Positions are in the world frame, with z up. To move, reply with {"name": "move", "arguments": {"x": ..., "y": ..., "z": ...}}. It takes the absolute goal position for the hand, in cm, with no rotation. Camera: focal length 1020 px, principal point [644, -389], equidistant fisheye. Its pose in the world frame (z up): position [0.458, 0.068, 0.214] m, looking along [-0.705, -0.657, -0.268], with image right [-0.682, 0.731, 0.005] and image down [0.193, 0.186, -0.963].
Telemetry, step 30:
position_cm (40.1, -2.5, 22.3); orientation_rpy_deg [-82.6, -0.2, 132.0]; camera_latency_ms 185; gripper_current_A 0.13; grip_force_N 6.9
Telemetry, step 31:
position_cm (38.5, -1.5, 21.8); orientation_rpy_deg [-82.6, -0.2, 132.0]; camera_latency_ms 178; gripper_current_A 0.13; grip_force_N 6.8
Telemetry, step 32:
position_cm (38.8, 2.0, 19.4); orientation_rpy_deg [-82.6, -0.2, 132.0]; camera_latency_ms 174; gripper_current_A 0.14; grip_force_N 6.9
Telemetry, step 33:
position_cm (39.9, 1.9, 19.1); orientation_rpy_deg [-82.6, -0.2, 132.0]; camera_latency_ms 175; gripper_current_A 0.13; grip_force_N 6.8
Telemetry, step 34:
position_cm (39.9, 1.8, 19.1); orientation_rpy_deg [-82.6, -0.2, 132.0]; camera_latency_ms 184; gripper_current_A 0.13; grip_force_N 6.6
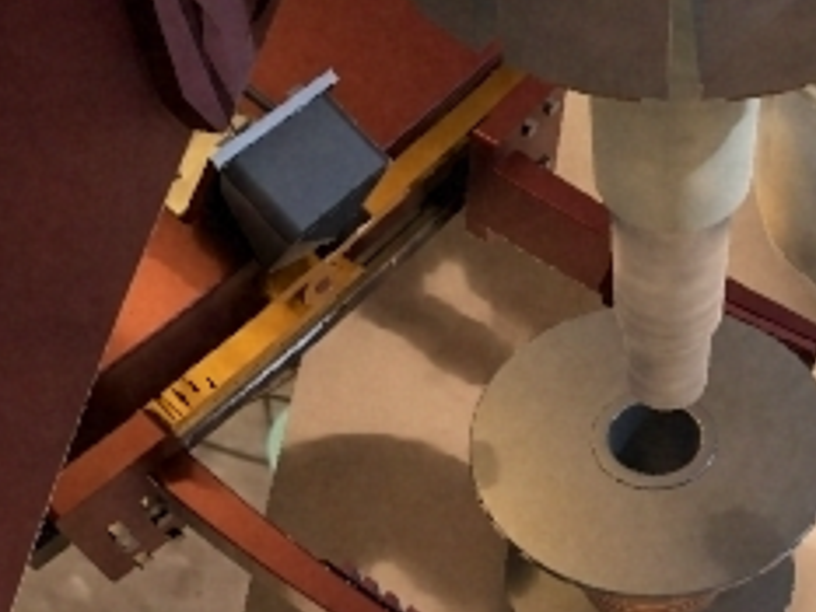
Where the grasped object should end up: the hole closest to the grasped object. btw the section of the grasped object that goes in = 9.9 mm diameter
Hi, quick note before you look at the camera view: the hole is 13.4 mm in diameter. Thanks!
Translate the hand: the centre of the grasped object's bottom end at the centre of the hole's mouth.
{"name": "move", "arguments": {"x": 39.5, "y": 1.2, "z": 16.1}}
